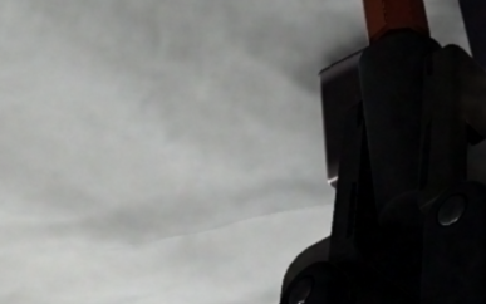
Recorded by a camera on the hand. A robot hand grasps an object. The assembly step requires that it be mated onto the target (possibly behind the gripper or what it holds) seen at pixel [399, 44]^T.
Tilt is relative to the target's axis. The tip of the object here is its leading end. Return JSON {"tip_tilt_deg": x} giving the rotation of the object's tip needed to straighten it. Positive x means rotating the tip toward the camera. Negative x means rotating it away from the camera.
{"tip_tilt_deg": -3}
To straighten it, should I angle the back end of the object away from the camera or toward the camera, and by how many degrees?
Toward the camera, 3 degrees
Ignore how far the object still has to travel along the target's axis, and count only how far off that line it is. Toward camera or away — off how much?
2.9 mm away from the camera.
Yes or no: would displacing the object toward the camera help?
Yes
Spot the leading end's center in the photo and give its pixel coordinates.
(401, 60)
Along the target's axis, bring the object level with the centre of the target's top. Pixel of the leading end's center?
(400, 55)
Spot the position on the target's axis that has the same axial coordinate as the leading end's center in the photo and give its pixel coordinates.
(400, 50)
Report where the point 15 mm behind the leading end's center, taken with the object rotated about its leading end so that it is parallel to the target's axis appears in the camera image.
(411, 119)
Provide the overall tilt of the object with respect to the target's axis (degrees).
3
